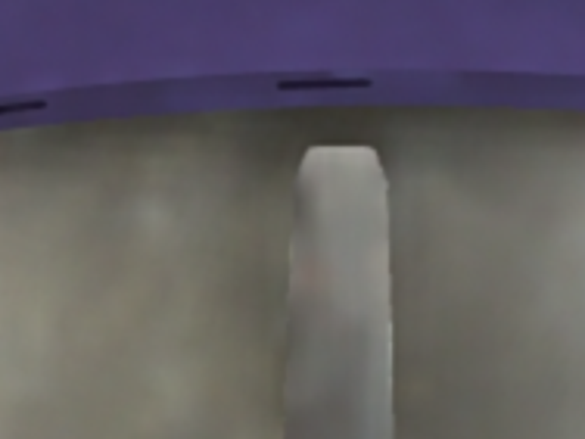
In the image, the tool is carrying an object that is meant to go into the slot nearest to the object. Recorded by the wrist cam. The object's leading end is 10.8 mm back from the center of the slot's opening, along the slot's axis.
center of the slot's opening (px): (323, 84)
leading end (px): (340, 147)
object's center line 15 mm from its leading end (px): (339, 271)
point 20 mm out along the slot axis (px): (323, 228)
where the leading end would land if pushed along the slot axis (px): (340, 70)
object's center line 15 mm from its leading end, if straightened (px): (341, 265)
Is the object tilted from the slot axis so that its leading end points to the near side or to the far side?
near side
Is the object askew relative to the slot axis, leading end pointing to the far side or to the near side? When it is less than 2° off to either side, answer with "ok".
near side
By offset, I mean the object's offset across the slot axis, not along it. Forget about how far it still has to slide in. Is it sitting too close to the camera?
Yes
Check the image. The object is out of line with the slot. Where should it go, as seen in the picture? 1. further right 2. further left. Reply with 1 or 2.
2
